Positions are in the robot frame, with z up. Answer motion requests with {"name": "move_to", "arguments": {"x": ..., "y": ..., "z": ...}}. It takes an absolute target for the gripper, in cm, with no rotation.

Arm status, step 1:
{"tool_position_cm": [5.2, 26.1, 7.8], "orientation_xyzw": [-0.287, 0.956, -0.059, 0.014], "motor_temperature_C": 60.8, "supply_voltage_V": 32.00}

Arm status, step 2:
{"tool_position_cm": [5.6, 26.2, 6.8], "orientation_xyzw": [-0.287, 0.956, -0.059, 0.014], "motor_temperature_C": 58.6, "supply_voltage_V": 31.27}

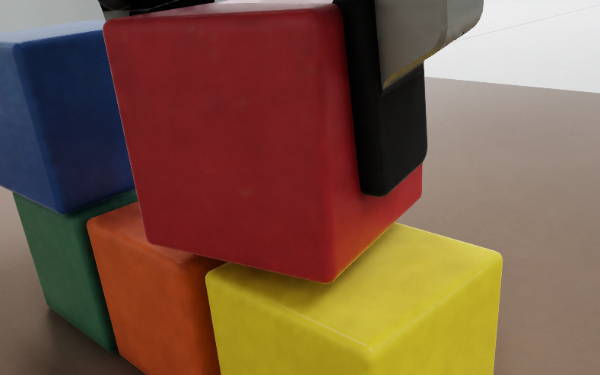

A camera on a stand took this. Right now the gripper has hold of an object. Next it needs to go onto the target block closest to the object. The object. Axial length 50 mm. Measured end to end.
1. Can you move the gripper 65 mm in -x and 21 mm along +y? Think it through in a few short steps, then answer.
Now at [5.6, 26.2, 6.8]
Move by [-6.5, 2.1, 0.0]
x: 5.6 - 6.5 = -0.9
y: 26.2 + 2.1 = 28.3
z: 6.8 + 0.0 = 6.8
Answer: {"name": "move_to", "arguments": {"x": -0.9, "y": 28.3, "z": 6.8}}
